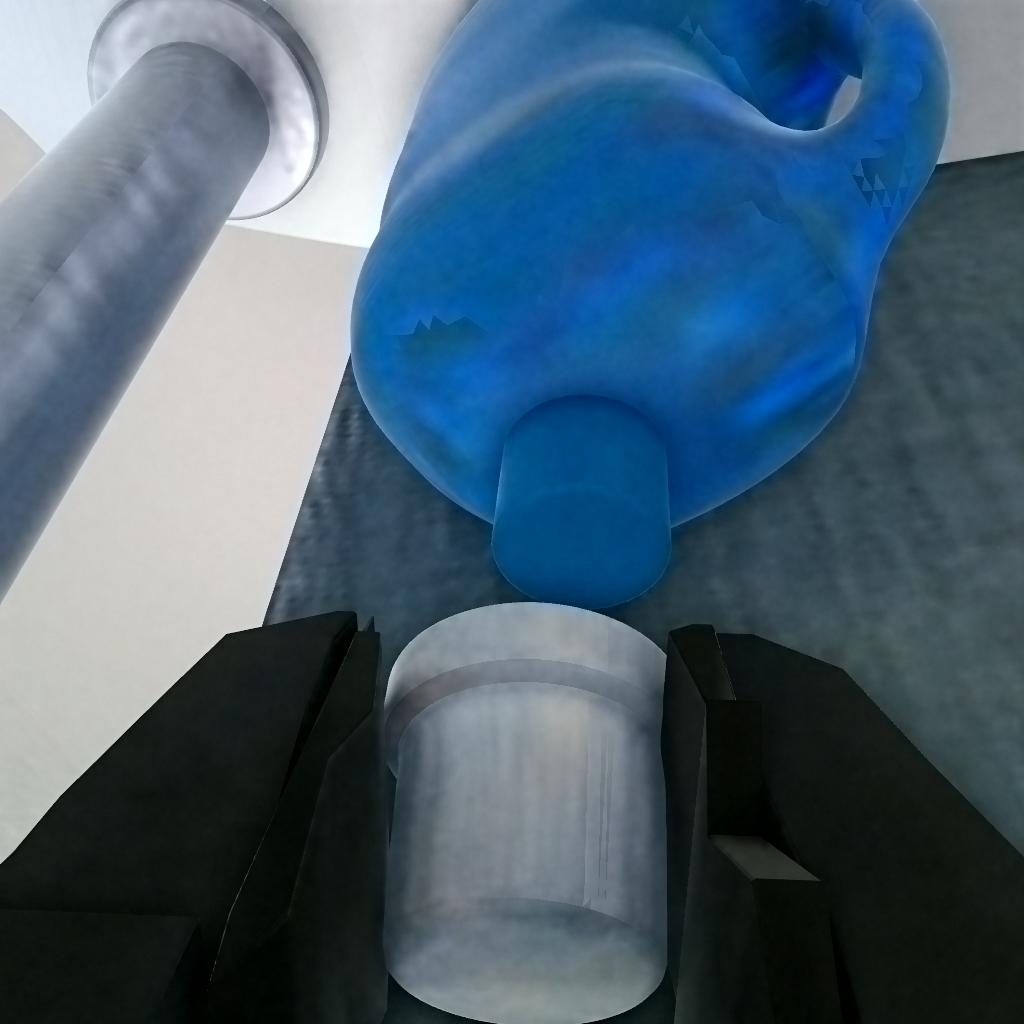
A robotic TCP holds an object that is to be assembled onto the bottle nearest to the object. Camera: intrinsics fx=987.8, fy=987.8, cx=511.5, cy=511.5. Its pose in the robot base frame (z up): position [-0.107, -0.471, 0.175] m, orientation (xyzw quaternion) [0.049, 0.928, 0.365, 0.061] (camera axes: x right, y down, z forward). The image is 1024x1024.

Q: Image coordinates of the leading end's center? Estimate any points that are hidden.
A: x=535, y=698

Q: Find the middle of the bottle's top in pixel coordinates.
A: x=580, y=552

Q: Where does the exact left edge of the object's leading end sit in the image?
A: x=389, y=691

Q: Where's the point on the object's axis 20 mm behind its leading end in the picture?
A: x=524, y=924

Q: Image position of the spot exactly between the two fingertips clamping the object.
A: x=533, y=733

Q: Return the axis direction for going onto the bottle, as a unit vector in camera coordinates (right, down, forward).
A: [0.08, -0.68, 0.73]

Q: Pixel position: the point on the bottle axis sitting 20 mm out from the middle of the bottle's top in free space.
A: x=572, y=752

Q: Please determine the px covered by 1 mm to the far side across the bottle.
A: 8.2

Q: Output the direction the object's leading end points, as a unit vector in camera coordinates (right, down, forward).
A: [0.06, -0.67, 0.74]

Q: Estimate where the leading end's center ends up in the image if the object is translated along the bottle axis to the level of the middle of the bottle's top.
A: x=541, y=624

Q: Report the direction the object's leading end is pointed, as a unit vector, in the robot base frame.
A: [0.02, 0.02, -1.00]

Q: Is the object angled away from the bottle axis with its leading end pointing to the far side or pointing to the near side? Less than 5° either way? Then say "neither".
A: neither

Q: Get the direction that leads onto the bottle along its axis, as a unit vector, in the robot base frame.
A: [0.00, 0.00, -1.00]

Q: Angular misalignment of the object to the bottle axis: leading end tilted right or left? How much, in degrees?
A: Left, 1°

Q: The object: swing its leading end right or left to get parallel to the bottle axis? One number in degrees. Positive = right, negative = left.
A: 1

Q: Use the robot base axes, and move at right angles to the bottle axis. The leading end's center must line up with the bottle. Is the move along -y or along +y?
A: -y

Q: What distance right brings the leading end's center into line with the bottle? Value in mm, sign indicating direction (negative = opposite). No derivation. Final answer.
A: 3.1

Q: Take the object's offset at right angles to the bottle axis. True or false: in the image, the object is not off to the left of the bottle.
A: False

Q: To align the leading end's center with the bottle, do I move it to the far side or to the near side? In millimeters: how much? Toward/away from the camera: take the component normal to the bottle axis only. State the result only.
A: Near side, 9.8 mm

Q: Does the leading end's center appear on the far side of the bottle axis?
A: Yes
